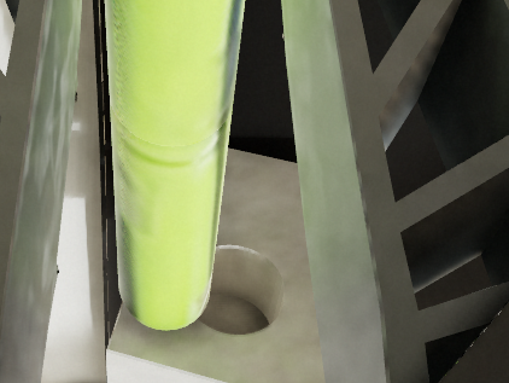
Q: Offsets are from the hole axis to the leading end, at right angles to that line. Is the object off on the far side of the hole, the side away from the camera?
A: No

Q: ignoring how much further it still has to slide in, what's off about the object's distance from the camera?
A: it's too close

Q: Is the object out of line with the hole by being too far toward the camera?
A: Yes

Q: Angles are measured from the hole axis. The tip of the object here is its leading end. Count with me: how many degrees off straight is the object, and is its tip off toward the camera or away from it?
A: 3 degrees, away from the camera.

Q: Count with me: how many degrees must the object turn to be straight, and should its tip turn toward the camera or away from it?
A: 3 degrees, toward the camera.

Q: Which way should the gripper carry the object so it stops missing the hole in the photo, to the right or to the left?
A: It should carry it to the right.
